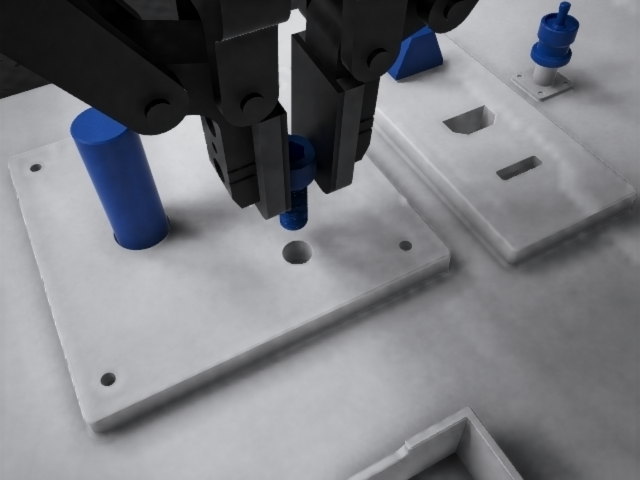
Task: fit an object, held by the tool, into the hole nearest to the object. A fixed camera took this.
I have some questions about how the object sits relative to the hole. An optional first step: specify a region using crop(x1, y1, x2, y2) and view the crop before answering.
crop(190, 120, 380, 310)
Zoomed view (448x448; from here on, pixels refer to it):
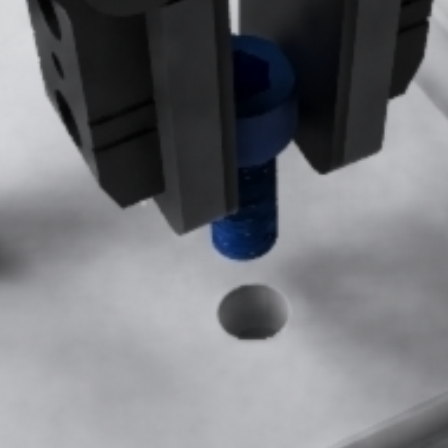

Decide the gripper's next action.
Tilt the object's top 4.2 degrees farther from the camera, pivoting on its bottom. Shift the object 0.005 m closer to the camera. Then guide it straight in.

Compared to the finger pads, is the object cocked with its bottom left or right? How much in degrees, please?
0.2 degrees left
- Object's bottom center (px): (244, 235)
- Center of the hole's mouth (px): (253, 311)
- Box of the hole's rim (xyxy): [218, 284, 289, 339]
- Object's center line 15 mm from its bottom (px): (241, 155)
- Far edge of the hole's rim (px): (251, 284)
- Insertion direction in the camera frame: [0.03, 0.64, 0.77]
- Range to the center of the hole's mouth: 18.3 cm
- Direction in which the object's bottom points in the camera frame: [-0.01, 0.59, 0.81]
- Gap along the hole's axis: 0.009 m
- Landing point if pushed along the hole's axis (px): (248, 279)
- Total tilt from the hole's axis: 4.6 degrees
